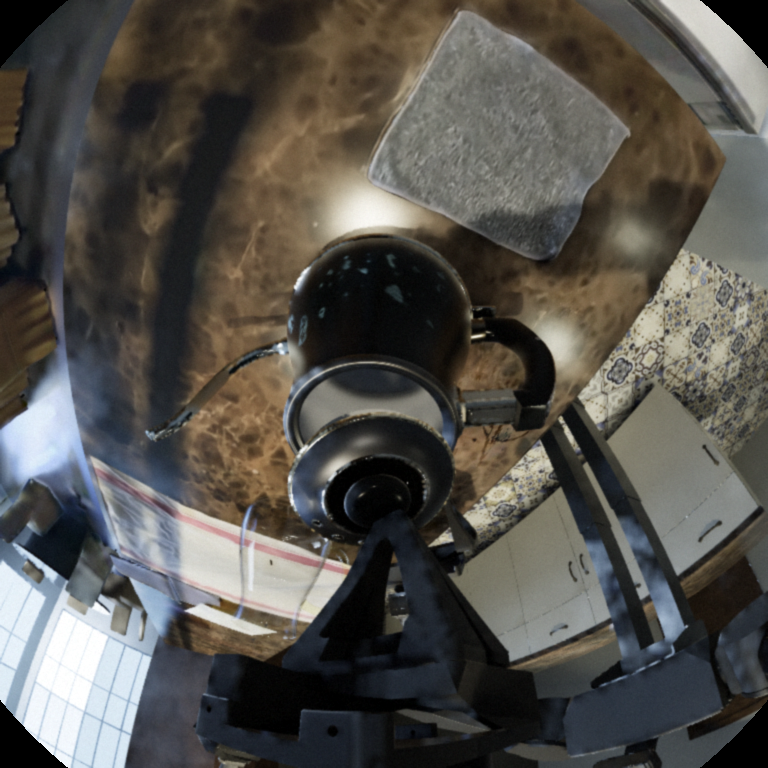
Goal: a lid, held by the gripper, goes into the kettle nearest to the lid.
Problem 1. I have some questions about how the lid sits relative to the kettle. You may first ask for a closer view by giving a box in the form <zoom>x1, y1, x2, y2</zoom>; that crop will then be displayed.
<zoom>180, 310, 520, 650</zoom>
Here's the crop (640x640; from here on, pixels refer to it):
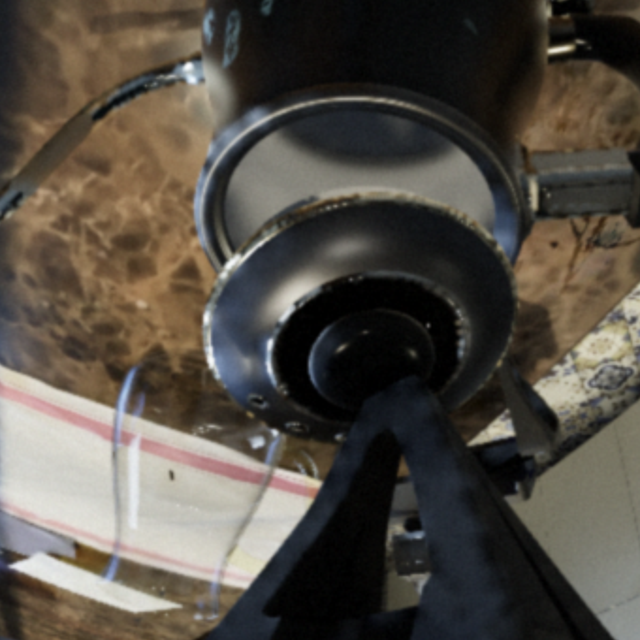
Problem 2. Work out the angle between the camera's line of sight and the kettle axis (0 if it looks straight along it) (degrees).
42
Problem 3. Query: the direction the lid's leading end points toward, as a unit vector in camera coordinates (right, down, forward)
[-0.18, -0.38, 0.91]
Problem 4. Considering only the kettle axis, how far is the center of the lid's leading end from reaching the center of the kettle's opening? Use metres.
0.0144 m
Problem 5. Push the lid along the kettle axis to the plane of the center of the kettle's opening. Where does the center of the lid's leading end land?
(360, 265)
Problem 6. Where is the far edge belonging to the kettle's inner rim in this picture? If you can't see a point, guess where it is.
(350, 338)
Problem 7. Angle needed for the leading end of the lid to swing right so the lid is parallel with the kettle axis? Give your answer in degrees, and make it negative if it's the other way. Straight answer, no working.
+11
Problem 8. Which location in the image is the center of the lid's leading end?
(357, 302)
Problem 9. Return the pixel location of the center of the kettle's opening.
(357, 240)
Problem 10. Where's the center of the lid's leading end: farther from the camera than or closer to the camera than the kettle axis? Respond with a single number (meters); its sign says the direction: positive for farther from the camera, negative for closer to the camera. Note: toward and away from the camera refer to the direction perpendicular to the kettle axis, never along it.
+0.0095
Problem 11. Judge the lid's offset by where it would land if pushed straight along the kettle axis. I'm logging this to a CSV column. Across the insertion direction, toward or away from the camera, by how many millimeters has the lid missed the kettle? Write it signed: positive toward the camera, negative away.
-9.5
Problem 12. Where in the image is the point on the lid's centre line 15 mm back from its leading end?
(366, 338)
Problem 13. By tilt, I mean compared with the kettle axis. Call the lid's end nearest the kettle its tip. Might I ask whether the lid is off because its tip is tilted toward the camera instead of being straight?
No
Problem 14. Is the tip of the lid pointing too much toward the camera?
No
